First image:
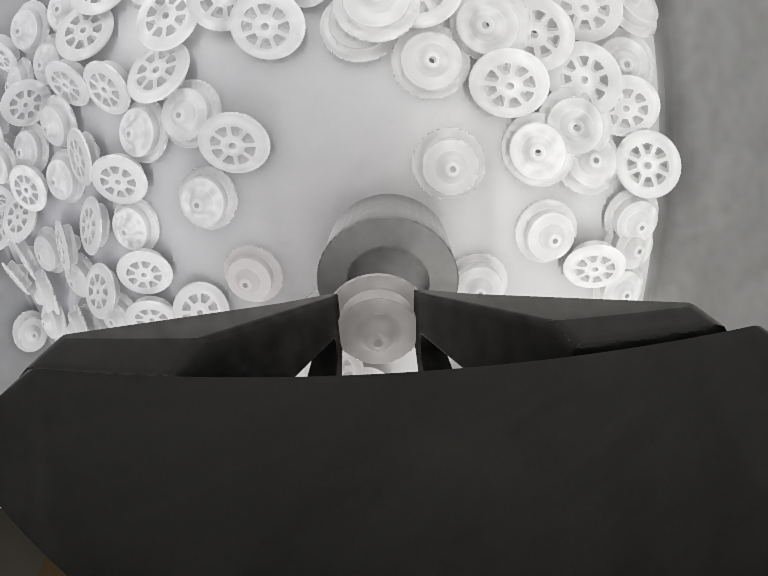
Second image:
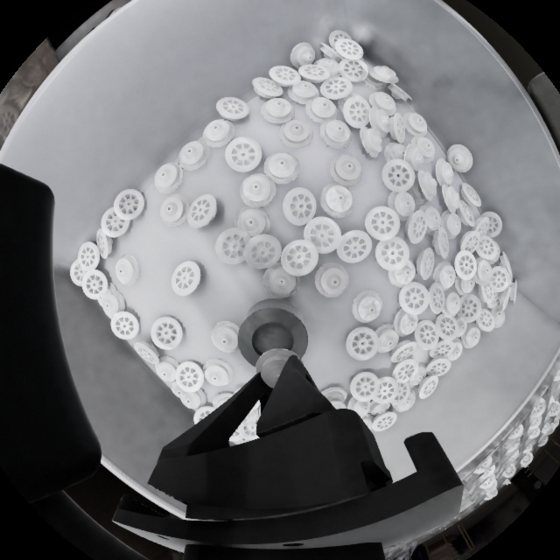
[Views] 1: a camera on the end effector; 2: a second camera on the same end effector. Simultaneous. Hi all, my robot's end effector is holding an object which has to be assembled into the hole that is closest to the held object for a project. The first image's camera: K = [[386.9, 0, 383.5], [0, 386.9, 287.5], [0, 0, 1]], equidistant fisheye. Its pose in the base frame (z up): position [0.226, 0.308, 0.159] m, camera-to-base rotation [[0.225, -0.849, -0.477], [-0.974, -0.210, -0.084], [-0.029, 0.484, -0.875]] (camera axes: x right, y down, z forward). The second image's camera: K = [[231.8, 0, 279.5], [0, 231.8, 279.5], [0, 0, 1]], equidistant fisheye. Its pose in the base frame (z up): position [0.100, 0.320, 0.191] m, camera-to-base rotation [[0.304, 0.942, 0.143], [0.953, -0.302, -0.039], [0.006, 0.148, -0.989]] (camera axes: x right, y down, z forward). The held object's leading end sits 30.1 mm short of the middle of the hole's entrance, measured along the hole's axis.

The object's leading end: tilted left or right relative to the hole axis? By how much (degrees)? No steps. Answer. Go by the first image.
left, 4°
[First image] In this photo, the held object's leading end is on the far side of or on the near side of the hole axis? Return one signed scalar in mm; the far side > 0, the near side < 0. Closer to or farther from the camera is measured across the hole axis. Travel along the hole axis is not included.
-5.9
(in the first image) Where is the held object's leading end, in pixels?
(377, 317)
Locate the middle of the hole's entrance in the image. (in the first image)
(387, 284)
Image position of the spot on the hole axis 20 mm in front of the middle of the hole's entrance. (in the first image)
(386, 316)
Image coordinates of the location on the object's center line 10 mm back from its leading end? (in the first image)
(378, 339)
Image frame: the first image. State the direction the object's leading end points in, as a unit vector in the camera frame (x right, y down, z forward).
[-0.03, -0.48, 0.88]
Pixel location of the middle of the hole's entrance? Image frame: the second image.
(272, 341)
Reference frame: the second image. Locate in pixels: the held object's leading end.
(279, 368)
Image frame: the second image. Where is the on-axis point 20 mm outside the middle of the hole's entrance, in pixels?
(271, 354)
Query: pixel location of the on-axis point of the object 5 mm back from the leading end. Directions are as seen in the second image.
(279, 372)
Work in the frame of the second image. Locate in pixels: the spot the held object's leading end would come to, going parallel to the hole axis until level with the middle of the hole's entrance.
(279, 347)
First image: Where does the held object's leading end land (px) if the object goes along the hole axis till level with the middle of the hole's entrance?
(381, 269)
